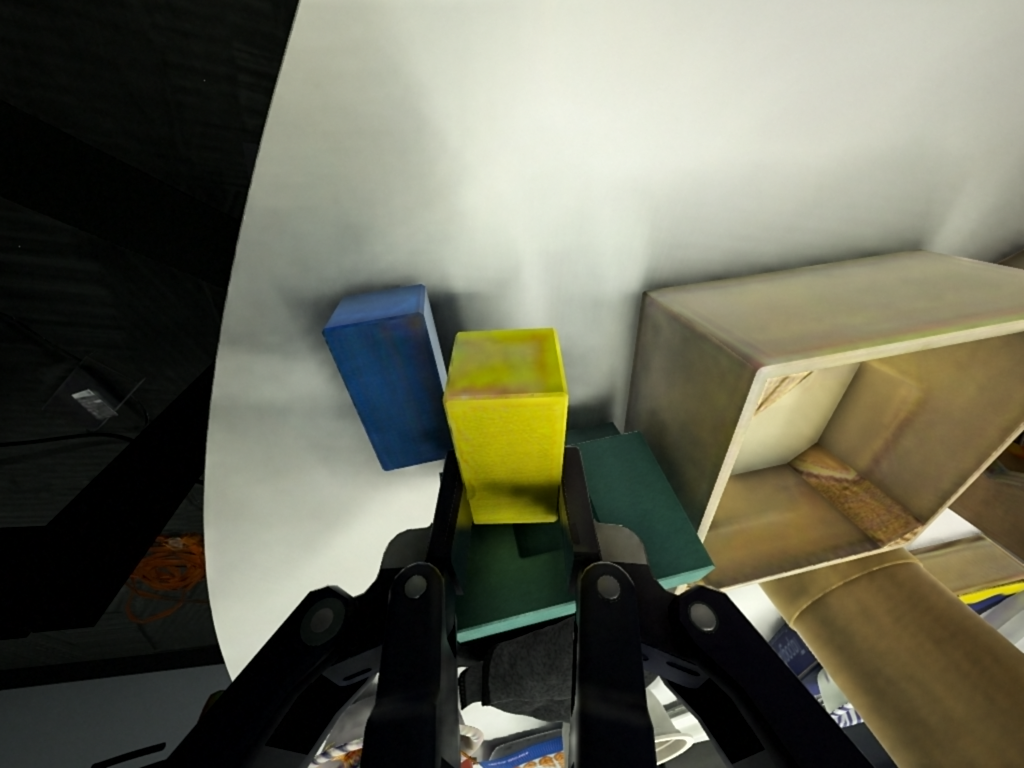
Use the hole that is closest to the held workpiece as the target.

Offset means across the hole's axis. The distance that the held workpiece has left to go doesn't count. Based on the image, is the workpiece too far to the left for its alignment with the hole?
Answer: Yes

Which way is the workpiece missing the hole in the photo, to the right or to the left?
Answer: It's missing it to the left.

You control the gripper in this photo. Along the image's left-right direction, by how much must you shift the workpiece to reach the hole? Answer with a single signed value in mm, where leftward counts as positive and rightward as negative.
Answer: -13 mm

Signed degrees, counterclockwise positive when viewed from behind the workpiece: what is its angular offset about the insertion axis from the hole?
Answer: -11.3

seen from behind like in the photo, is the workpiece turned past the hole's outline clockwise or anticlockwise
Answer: clockwise

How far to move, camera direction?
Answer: 5 mm toward the camera.

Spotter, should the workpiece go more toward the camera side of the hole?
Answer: Yes

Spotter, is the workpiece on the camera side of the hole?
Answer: No

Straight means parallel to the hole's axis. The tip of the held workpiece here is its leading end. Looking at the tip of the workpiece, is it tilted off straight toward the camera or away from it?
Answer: Toward

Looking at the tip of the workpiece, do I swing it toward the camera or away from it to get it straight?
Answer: Away
